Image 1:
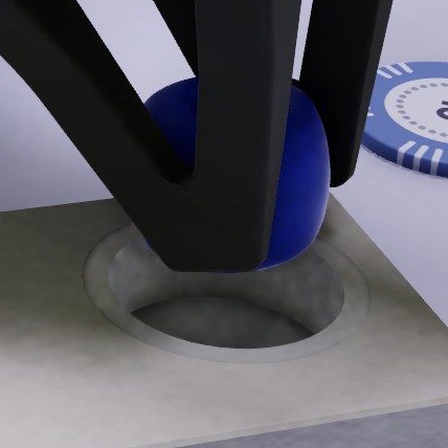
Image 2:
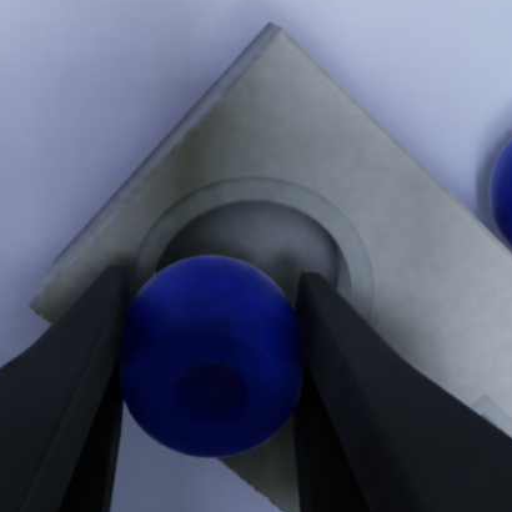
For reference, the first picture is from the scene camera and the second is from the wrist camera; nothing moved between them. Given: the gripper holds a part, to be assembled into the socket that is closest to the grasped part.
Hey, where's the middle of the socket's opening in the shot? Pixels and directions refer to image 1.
[226, 283]
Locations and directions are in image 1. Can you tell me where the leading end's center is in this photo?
[231, 239]
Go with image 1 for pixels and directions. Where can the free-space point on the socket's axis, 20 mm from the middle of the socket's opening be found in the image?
[240, 159]
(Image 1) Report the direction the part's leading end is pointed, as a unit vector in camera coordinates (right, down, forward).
[0.04, 0.92, 0.39]
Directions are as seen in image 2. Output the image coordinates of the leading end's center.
[210, 318]
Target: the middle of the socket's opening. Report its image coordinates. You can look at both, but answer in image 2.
[251, 296]
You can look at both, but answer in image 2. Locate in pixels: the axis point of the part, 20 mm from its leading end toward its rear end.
[210, 390]
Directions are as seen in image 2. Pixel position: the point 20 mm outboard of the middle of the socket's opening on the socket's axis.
[259, 346]
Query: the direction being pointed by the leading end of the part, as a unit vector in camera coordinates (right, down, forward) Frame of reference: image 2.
[0.02, -0.46, 0.89]
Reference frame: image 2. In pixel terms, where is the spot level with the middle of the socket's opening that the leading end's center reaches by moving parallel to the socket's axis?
[210, 311]
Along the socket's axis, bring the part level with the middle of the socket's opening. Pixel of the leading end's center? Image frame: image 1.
[229, 257]
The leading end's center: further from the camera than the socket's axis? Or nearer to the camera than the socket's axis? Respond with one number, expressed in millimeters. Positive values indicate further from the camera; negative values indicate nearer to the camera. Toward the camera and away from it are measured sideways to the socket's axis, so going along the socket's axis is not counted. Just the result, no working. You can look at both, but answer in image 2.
2.0
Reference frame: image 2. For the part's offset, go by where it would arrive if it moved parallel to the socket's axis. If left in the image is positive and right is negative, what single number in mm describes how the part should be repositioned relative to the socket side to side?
-7.0 mm
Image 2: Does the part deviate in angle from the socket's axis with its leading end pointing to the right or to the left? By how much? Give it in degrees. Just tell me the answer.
Right, 1°
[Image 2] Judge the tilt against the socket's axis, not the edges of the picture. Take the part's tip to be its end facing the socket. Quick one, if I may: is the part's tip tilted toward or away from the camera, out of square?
Toward
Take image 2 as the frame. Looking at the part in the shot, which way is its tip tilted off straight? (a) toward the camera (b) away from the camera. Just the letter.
a
